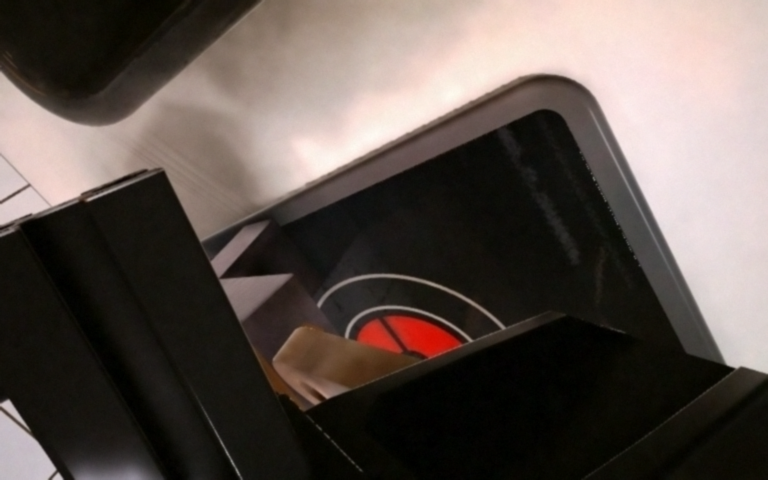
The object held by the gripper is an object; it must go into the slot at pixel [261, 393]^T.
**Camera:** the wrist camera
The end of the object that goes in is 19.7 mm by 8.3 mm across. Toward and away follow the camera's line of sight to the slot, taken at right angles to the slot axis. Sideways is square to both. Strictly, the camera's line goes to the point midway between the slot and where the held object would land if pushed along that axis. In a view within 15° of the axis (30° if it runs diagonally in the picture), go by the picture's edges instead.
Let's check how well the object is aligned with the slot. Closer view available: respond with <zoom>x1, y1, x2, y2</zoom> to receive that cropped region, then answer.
<zoom>160, 200, 440, 480</zoom>
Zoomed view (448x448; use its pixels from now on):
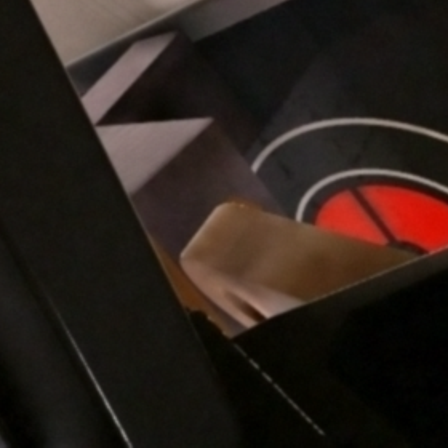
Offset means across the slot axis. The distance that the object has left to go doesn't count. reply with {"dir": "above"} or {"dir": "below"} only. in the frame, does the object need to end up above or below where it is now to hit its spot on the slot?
{"dir": "below"}
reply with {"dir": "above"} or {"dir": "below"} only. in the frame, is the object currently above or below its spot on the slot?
{"dir": "above"}
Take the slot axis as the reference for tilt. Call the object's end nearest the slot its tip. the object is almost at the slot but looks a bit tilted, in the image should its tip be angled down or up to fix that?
its tip should be angled down.
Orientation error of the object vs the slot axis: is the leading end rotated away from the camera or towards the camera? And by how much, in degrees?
6° towards
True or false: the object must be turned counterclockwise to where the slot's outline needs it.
False
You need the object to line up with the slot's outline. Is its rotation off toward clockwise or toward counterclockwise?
It's off toward counterclockwise.
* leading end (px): (221, 265)
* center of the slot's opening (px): (162, 310)
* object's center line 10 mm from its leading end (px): (265, 280)
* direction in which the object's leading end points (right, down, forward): [-0.65, -0.01, 0.76]
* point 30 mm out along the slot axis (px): (271, 348)
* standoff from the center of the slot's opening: 14.1 mm
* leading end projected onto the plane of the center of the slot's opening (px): (175, 255)
